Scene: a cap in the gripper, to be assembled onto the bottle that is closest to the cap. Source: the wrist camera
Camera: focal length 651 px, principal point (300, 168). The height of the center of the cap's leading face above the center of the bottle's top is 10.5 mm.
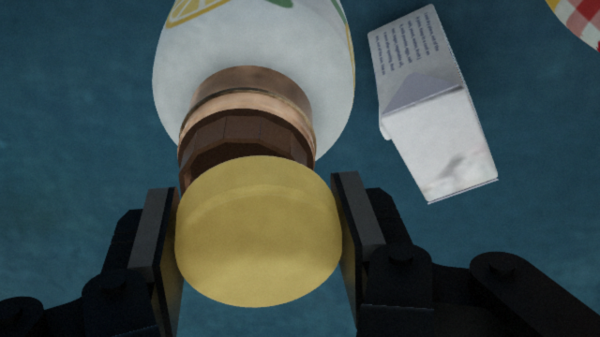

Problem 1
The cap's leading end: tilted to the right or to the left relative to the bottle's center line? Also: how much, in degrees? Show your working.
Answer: Leading end at (257, 216)
10 mm back along its center line: (259, 244)
If it were straight, that would be at (254, 245)
The difference has a component of 4.5 px to the right
At about 4.13 px/mm, that's 4.5 / 4.13 = 1.1 mm
Its rear end leans asin(1.1 / 10) = 6° that way, so its leading end points to the left
Final answer: Left, 6°
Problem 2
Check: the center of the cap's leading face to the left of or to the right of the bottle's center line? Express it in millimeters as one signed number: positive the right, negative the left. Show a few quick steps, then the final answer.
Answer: Leading end at (257, 216), bottle at (243, 188)
Gap along the axis ≈ 10.5 mm
Pushed straight on, it lands at (259, 188)
Its miss has a component of 15.9 px to the right
Scale that way ≈ 3.76 px/mm
Offset = 15.9 / 3.76 = 4.2 mm
Final answer: 4.2
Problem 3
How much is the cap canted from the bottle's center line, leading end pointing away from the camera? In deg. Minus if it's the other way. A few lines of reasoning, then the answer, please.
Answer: If it were straight, the cap would be seen about 44° from end-on
It's seen about 42° from end-on
Its rear end leans 44 - 42 = 2° nearer to the camera, so its leading end points further from the camera
Final answer: 2
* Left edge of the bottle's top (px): (178, 182)
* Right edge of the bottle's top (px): (307, 194)
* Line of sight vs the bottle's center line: 42°
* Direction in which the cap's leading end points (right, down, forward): [-0.11, -0.61, 0.78]
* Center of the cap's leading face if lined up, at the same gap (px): (240, 216)
